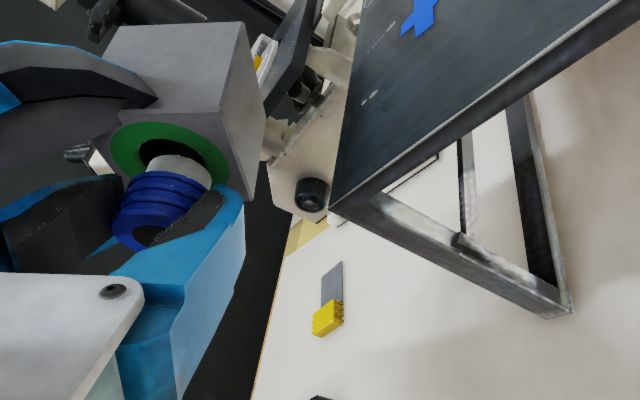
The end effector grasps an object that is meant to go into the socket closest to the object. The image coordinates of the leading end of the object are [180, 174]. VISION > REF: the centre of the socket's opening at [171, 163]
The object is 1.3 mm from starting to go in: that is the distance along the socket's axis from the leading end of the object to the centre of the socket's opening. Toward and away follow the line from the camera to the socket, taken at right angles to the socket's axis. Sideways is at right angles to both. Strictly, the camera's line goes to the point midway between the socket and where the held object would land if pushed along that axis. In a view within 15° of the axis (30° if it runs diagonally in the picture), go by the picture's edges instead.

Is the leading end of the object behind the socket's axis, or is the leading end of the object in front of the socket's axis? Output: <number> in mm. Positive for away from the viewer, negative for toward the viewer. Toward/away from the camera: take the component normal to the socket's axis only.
5
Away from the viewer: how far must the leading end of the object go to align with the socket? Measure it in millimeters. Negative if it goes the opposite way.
-5
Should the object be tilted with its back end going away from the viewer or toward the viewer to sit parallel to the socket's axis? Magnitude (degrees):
0°
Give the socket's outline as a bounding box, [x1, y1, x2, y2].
[135, 139, 206, 184]
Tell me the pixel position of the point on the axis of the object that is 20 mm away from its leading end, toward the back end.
[170, 205]
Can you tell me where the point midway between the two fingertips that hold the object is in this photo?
[172, 209]
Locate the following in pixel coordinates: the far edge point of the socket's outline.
[166, 182]
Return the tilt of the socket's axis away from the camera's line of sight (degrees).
53°
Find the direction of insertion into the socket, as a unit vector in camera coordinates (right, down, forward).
[0.02, -0.82, 0.58]
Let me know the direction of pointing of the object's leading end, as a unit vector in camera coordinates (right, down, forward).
[0.05, -0.81, 0.59]
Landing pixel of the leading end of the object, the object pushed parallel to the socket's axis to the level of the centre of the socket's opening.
[181, 172]
